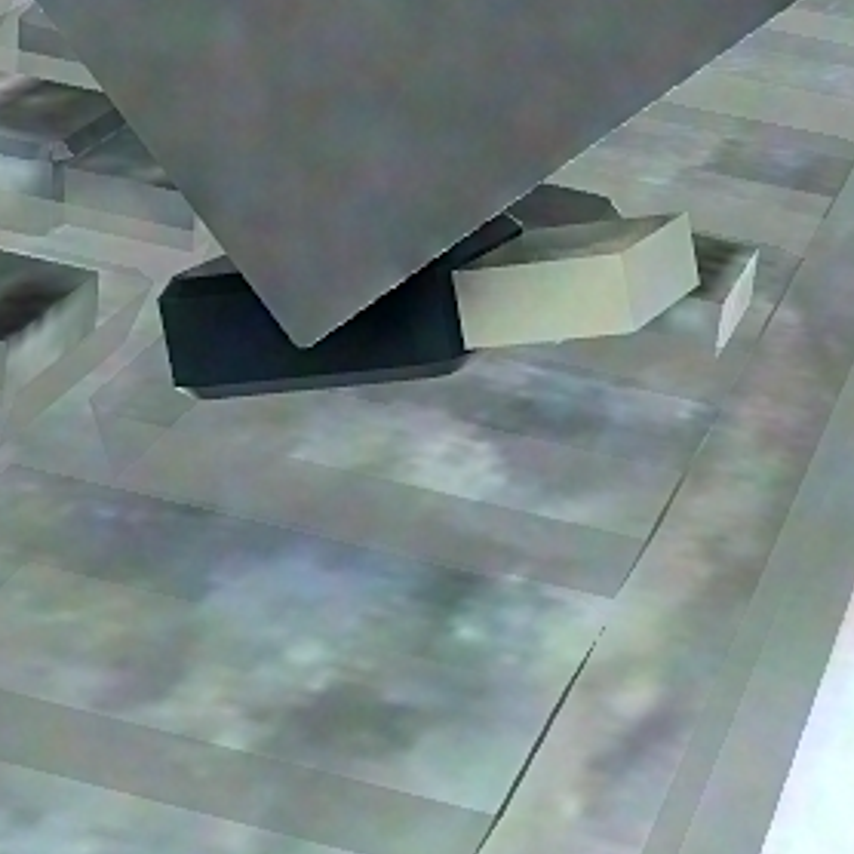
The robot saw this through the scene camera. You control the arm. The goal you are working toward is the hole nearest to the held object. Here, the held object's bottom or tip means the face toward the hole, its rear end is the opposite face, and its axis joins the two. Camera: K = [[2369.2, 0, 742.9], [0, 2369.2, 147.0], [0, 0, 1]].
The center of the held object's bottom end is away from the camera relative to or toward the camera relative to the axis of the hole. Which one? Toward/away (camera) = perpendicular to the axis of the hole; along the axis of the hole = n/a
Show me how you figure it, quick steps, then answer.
Bottom at [439, 354], hole at [416, 403]
Gap along the axis ≈ 5.3 mm
Pushed straight in, it lands at [431, 435]
Its miss has a component of 30.4 px toward the camera
Scale that way ≈ 7.6 px/mm
Offset = 30.4 / 7.6 = 4.0 mm
Final answer: Toward
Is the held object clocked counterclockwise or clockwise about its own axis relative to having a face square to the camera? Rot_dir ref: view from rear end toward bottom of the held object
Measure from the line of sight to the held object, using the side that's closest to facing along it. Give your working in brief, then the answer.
Across its bottom, its midline runs from [221, 376] to [672, 331]
Square to the camera, that would run from [190, 402] to [682, 308]
So it's rolled about 26° clockwise
Final answer: Clockwise
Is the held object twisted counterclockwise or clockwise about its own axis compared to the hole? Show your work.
Across its bottom, its midline runs from [221, 376] to [672, 331]
Matched to the hole, that would run from [213, 380] to [676, 327]
So it's rolled about 4° clockwise
Final answer: Clockwise
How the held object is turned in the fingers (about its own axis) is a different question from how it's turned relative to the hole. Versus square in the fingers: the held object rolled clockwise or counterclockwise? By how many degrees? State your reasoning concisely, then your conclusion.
Across its bottom, its midline runs from [221, 376] to [672, 331]
Square in the fingers, that would run from [189, 404] to [680, 306]
So it's rolled about 29° clockwise
Final answer: Clockwise, 29°
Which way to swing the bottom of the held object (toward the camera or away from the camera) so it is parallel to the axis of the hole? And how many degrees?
Away, 14°
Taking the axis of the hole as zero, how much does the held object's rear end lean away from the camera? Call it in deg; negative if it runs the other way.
+14
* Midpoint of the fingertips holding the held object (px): [229, 110]
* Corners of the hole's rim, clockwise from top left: [78, 407], [219, 287], [726, 400], [649, 540]
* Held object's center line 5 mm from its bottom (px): [424, 271]
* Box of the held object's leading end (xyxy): [180, 309, 701, 404]
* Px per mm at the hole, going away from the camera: 7.4
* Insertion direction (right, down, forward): [-0.14, 0.93, 0.33]
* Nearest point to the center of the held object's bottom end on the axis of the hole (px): [424, 324]
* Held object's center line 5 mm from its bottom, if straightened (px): [447, 276]
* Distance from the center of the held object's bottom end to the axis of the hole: 4.1 mm
